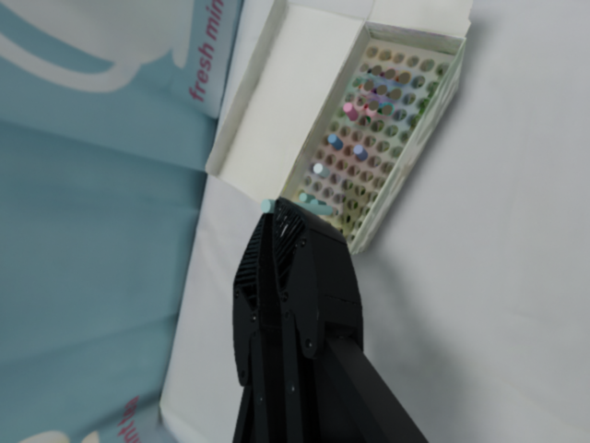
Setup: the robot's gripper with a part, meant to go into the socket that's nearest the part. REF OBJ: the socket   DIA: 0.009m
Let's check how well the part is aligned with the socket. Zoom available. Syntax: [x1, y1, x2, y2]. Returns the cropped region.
[280, 170, 380, 270]
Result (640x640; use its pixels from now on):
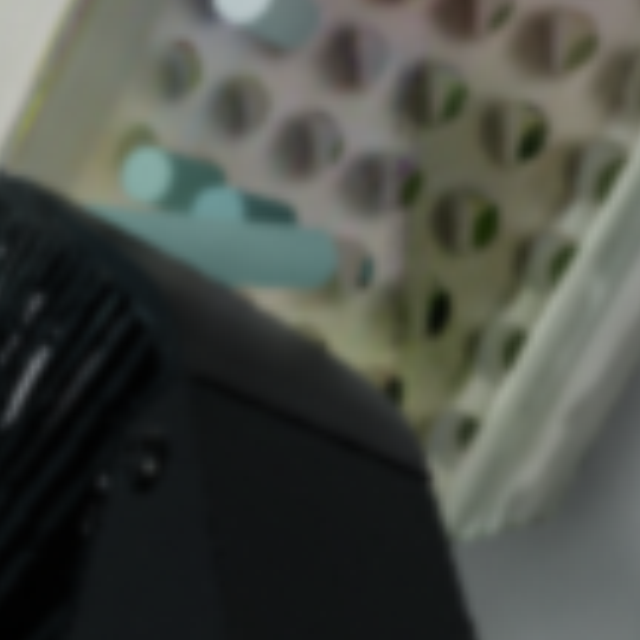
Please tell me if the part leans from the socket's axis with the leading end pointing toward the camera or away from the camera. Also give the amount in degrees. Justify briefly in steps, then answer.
If it were straight, the part would be seen about 21° from end-on
It's seen about 33° from end-on
Its back end leans 33 - 21 = 12° away from the camera, so its leading end points toward the camera
Answer: toward, 12°
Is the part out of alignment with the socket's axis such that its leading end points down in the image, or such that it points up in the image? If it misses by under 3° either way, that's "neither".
up
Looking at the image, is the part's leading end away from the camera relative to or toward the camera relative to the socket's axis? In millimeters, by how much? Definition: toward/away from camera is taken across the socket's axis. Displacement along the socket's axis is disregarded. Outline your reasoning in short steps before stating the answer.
Leading end at [312, 258], socket at [343, 267]
Gap along the axis ≈ 22.1 mm
Pushed straight in, it lands at [367, 271]
Its miss has a component of 24.6 px toward the camera
Scale that way ≈ 6.88 px/mm
Offset = 24.6 / 6.88 = 3.6 mm
Answer: toward, 3.6 mm
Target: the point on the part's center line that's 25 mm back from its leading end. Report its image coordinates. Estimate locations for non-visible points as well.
[193, 250]
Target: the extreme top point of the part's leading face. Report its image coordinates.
[318, 227]
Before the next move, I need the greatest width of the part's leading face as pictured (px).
62 px
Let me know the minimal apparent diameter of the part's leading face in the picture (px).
52 px
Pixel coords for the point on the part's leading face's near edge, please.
[338, 265]
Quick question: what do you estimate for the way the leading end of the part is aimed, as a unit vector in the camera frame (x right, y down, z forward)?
[0.65, 0.01, 0.76]
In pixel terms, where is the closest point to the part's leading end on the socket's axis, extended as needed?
[286, 254]
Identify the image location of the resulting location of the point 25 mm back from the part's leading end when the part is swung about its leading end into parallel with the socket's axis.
[236, 240]
